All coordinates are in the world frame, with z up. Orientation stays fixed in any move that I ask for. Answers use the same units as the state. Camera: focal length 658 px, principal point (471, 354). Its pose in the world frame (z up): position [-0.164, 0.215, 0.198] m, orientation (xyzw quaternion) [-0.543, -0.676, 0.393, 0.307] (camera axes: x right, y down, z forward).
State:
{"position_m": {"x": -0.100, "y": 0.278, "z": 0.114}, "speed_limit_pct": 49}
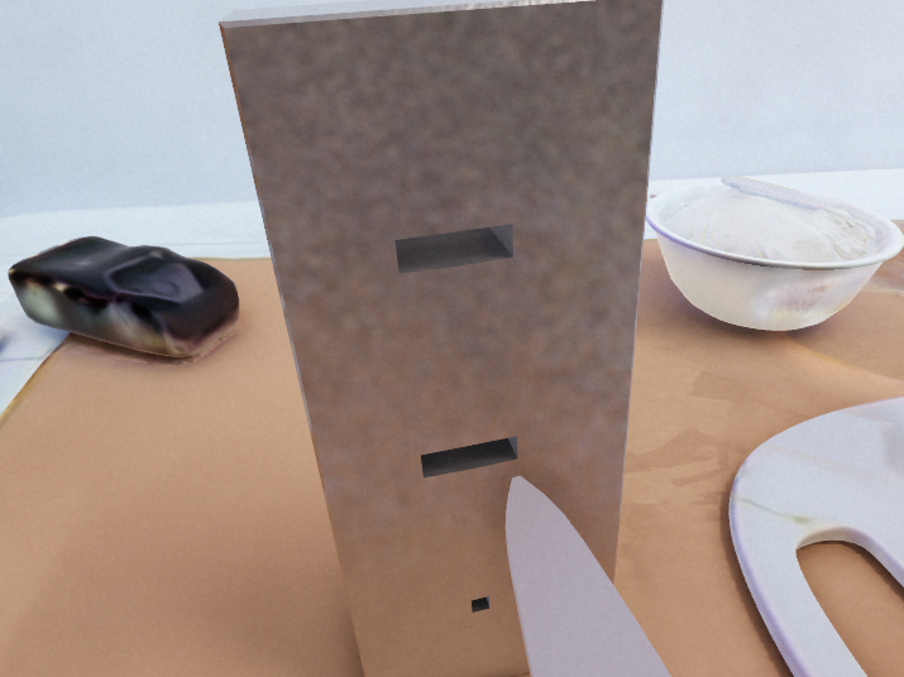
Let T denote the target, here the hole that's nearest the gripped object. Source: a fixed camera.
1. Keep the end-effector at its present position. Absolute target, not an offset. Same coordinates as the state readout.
{"x": -0.100, "y": 0.278, "z": 0.114}
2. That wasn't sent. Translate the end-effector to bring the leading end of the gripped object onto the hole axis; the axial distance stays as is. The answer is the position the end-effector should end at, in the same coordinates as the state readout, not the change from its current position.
{"x": -0.098, "y": 0.274, "z": 0.109}
